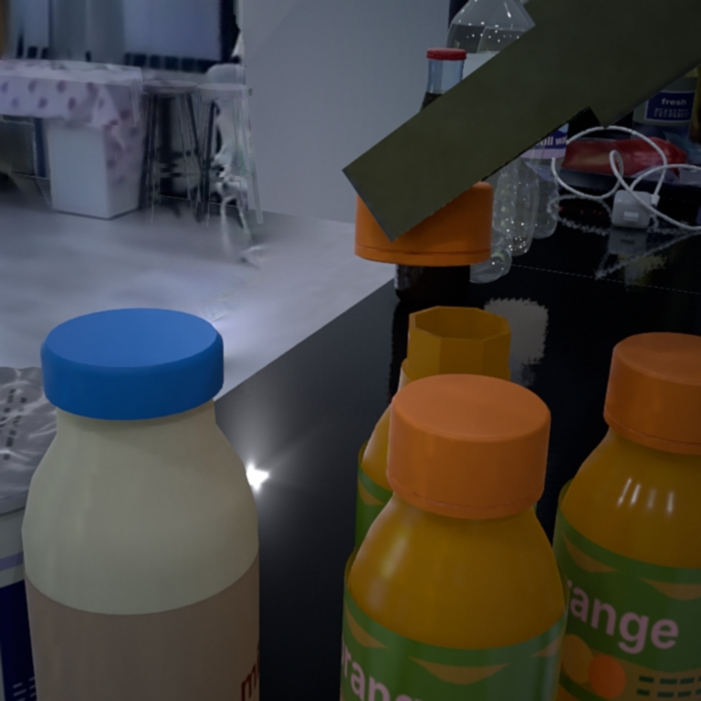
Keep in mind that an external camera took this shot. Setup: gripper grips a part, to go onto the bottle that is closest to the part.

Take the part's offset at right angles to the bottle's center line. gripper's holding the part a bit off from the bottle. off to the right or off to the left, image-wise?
to the left
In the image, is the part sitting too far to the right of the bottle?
No
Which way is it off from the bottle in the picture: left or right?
Left
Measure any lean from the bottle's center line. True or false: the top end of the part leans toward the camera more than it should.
False
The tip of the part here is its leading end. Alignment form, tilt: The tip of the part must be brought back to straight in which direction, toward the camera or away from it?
The tip must be brought back 8.3° away from the camera.
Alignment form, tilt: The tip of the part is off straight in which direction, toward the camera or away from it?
The tip is off straight by 8.3° toward the camera.
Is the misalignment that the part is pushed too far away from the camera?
No
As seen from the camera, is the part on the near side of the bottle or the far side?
near
